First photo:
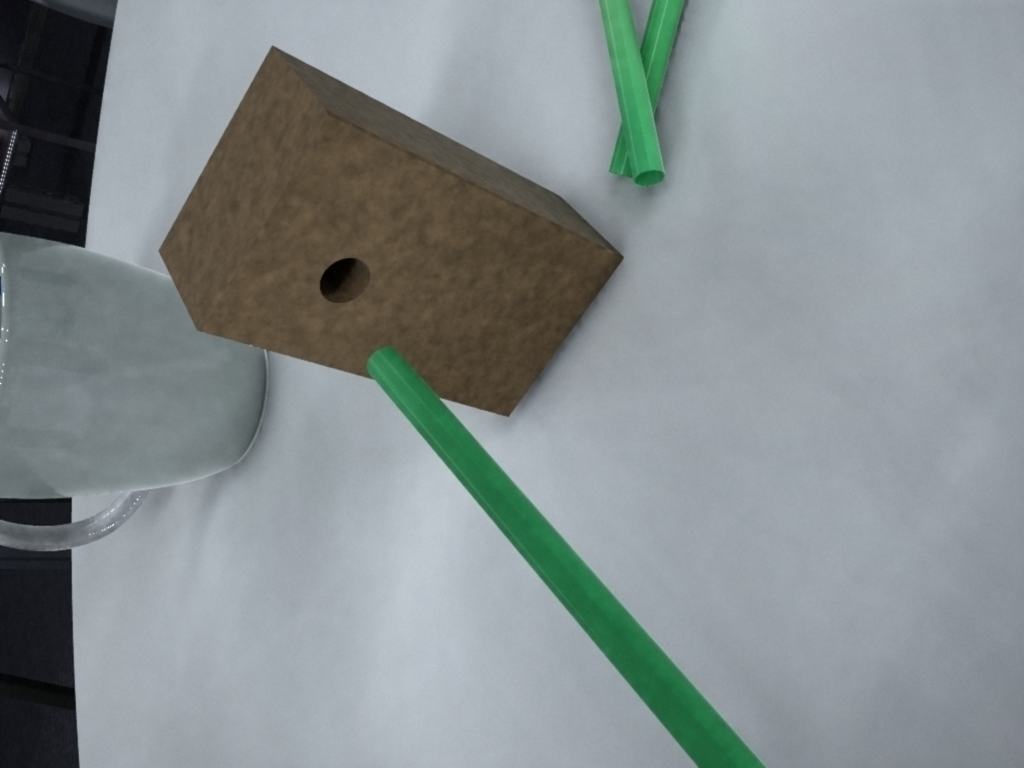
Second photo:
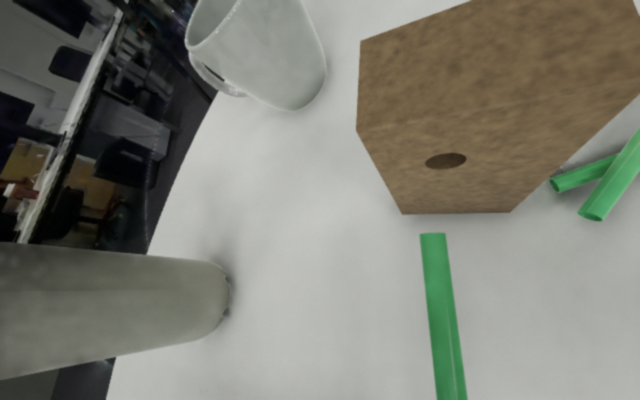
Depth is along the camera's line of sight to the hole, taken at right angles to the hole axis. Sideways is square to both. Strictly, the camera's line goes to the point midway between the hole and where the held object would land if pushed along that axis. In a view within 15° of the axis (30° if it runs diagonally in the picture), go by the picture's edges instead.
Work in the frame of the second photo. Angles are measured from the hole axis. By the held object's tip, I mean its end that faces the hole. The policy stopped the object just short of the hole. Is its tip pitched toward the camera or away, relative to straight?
Its tip is pitched toward the camera.
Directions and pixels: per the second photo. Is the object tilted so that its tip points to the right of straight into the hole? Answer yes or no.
no
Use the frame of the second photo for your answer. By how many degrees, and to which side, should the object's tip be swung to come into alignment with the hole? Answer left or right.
3.5 degrees, right
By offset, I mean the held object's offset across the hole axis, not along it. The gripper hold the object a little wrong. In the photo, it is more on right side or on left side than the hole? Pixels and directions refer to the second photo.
Left side
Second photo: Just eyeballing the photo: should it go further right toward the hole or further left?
It should go further right.
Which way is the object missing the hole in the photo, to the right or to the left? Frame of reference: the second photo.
It's missing it to the left.
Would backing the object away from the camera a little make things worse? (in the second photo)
Yes
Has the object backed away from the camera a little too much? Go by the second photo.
Yes
